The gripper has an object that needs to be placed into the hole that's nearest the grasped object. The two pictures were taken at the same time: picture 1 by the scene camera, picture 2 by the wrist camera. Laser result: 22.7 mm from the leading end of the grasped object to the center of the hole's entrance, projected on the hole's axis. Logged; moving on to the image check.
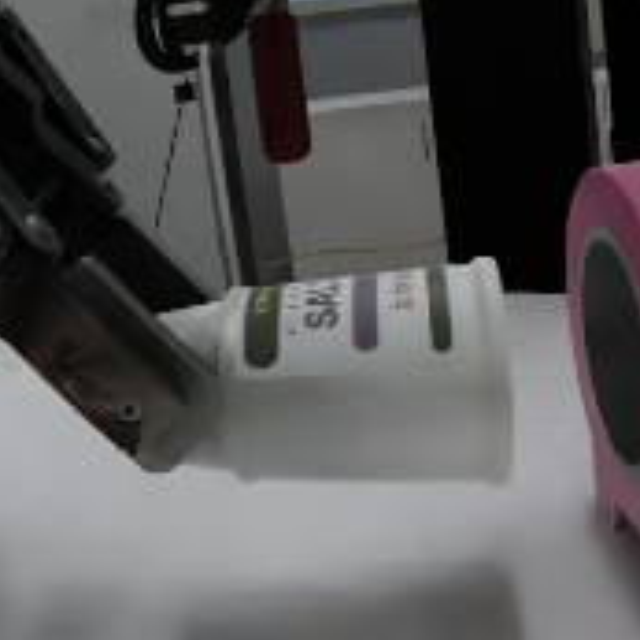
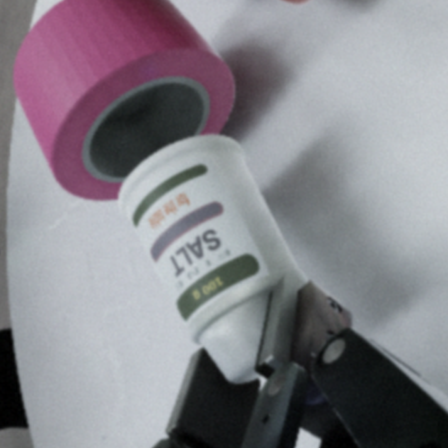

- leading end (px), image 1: (502, 371)
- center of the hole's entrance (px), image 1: (614, 353)
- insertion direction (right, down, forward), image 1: [0.98, -0.14, 0.13]
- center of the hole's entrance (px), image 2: (148, 133)
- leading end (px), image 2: (180, 177)
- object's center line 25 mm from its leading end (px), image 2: (213, 240)
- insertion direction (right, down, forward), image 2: [-0.52, -0.64, 0.57]
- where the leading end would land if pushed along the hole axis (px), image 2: (149, 131)
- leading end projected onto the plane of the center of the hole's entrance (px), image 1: (615, 353)
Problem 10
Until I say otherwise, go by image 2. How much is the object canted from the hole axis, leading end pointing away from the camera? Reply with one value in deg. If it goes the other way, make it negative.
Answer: -1
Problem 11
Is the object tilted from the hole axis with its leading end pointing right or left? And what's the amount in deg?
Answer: 6° right
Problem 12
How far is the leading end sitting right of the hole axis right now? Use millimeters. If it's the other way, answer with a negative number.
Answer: 0.4
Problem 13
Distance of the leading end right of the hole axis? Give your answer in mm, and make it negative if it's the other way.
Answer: 0.4
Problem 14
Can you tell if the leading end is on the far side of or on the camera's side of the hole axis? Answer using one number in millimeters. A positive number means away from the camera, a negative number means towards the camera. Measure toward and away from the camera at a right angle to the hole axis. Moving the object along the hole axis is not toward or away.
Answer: -0.7
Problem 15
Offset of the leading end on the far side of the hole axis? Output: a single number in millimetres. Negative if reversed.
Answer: -0.7
